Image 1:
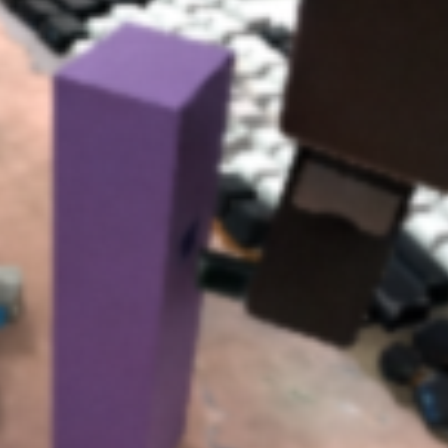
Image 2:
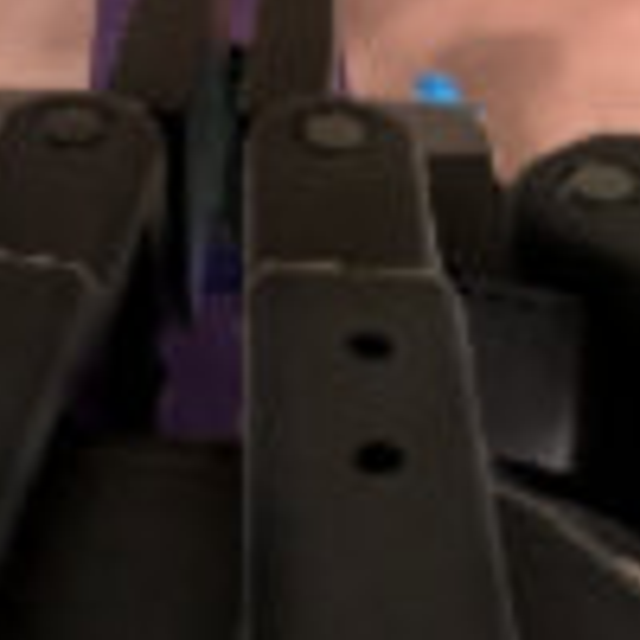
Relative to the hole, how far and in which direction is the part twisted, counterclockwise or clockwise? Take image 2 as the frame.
It's twisted 10° clockwise.
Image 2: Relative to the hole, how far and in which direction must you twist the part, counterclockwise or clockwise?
Twist it 10° counterclockwise.
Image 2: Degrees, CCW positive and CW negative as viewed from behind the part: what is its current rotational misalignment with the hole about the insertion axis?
-10°
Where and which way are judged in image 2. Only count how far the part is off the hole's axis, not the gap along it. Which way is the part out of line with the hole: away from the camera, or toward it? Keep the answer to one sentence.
It is out of line away from the camera.
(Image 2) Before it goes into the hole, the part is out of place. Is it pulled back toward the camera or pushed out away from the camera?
Pushed out
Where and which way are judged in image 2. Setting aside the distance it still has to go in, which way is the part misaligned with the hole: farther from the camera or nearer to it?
Farther
